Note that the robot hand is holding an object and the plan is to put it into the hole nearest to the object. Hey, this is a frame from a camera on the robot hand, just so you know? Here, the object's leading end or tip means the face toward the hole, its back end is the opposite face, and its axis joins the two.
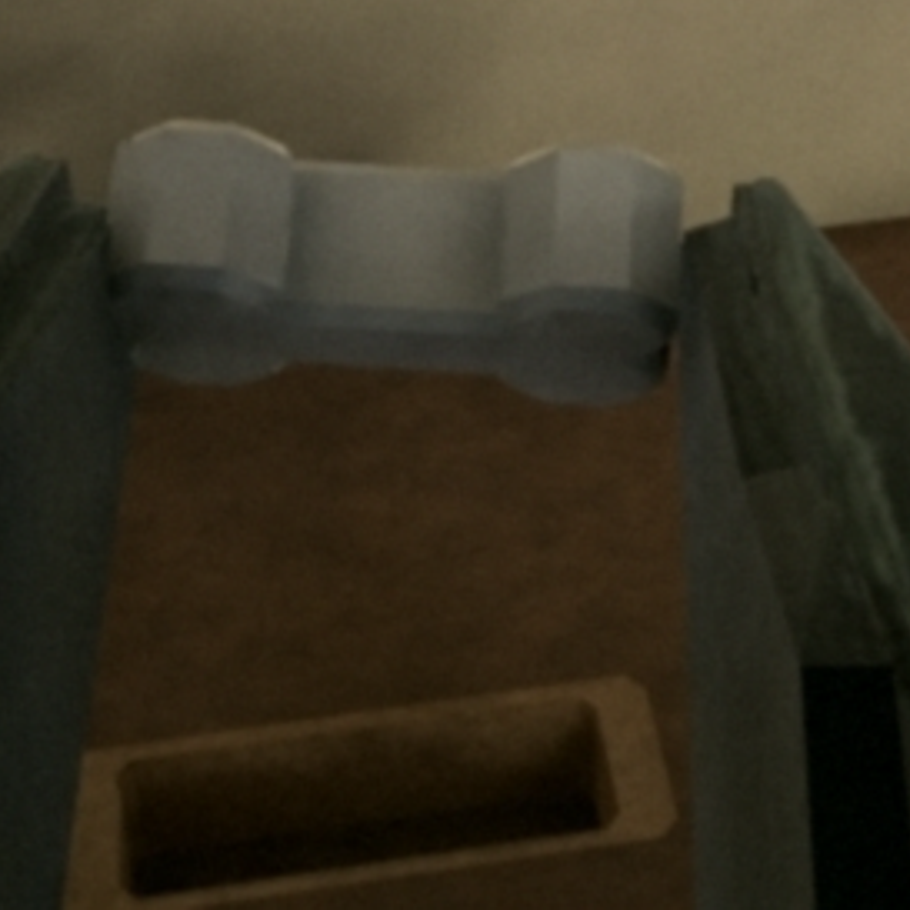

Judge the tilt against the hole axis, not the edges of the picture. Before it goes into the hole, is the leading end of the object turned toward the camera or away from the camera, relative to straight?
away
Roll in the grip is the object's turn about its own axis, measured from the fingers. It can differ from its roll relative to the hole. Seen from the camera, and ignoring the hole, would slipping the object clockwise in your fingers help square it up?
No
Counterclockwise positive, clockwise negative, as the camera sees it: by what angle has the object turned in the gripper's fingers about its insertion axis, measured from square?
-2.5°
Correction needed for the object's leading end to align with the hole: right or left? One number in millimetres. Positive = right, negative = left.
-4.0
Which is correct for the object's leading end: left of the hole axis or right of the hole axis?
Right
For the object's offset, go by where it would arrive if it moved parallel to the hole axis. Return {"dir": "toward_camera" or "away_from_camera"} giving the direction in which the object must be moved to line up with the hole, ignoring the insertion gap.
{"dir": "toward_camera"}
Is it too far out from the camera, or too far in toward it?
Too far out from the camera, 6.2 mm.
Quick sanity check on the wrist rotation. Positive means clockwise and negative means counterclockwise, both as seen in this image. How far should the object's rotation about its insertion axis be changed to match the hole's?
-12.2°
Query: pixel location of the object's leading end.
[400, 321]
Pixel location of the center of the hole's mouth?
[366, 793]
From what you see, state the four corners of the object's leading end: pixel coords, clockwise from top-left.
[170, 231], [642, 257], [637, 413], [149, 386]
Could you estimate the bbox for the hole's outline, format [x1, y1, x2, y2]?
[115, 694, 624, 901]
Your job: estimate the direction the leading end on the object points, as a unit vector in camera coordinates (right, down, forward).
[-0.02, 0.49, 0.87]
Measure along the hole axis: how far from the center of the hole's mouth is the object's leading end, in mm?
36.5 mm
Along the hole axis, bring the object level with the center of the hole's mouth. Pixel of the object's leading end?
[420, 713]
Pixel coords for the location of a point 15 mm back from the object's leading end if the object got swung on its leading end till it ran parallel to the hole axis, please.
[390, 127]
